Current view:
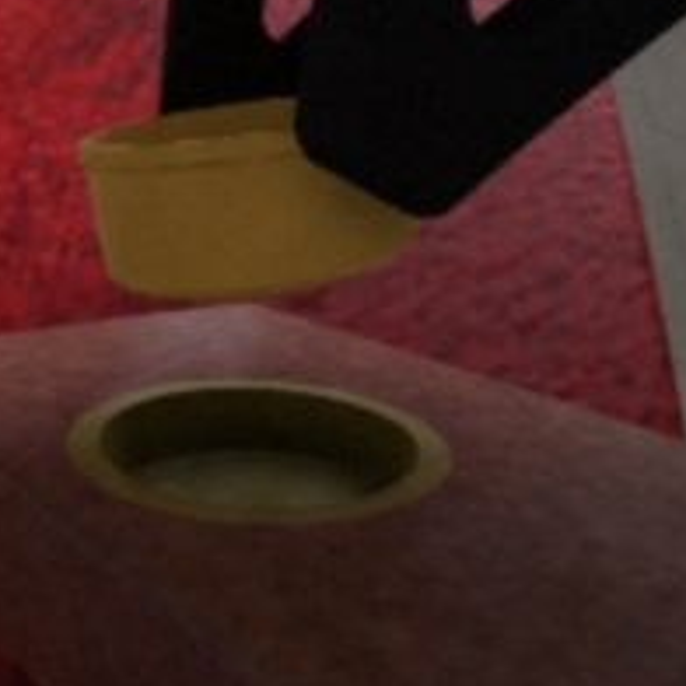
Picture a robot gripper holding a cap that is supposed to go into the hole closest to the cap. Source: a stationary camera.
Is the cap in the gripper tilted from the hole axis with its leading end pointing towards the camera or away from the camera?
Away
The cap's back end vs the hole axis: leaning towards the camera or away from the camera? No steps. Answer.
Towards
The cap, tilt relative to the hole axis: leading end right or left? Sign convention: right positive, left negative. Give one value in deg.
11
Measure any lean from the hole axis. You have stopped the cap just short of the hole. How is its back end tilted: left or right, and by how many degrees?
Left, 11°
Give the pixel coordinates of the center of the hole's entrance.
(259, 436)
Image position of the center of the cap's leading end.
(261, 250)
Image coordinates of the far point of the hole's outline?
(261, 388)
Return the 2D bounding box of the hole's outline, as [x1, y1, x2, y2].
[98, 387, 419, 506]
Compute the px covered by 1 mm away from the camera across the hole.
3.6
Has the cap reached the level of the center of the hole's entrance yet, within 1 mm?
No
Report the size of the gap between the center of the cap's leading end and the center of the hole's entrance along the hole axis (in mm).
18.1
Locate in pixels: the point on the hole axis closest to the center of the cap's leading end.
(273, 253)
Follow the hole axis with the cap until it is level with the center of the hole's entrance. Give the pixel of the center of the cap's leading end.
(248, 430)
